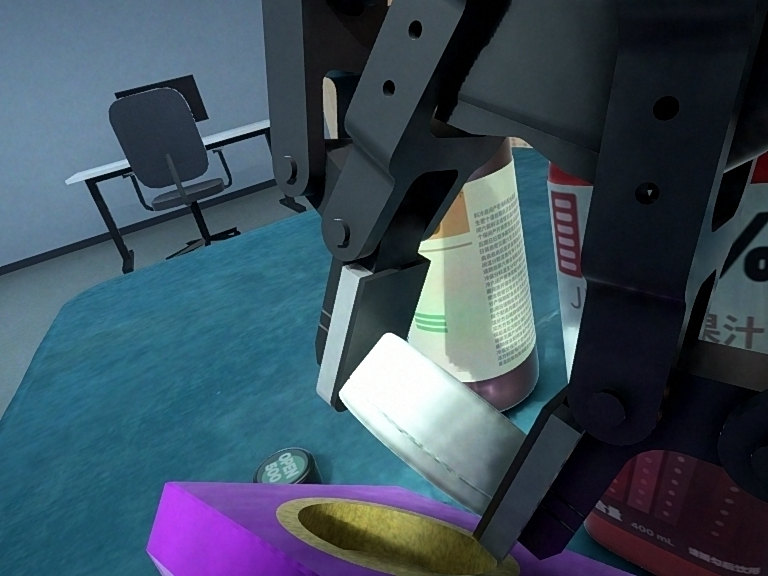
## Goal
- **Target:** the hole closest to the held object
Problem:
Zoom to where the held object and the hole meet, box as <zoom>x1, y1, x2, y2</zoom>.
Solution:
<zoom>170, 166, 580, 576</zoom>
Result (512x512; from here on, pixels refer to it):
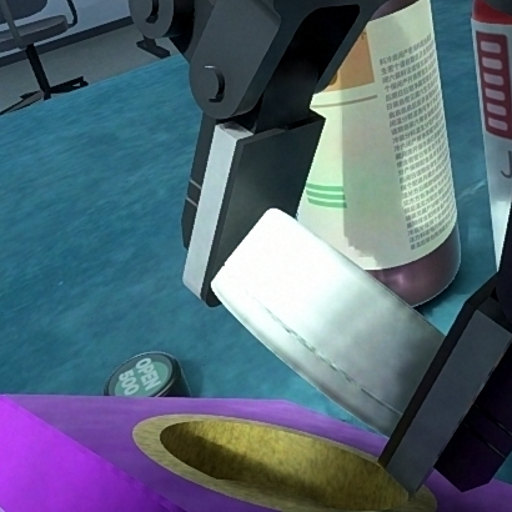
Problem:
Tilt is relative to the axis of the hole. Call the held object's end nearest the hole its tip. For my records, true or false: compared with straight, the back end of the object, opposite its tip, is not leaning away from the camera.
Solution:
True
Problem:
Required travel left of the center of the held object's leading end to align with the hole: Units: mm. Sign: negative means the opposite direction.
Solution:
0
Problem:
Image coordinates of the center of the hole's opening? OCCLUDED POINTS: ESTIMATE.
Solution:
[282, 458]
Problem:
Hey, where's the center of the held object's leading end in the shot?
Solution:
[302, 356]
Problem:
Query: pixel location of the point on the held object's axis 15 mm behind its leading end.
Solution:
[353, 286]
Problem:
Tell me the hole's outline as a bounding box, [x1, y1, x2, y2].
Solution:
[159, 421, 408, 511]
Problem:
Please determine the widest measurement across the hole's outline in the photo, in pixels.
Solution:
255 px
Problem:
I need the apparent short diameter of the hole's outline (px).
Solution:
67 px
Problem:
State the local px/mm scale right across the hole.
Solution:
6.0
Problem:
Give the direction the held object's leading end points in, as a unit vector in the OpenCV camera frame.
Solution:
[-0.61, 0.78, -0.10]
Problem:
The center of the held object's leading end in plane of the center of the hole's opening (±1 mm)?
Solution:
No
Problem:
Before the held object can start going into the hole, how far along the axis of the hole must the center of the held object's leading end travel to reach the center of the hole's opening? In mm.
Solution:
17 mm
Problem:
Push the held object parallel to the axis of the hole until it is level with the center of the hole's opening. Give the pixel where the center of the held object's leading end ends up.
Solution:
[282, 458]
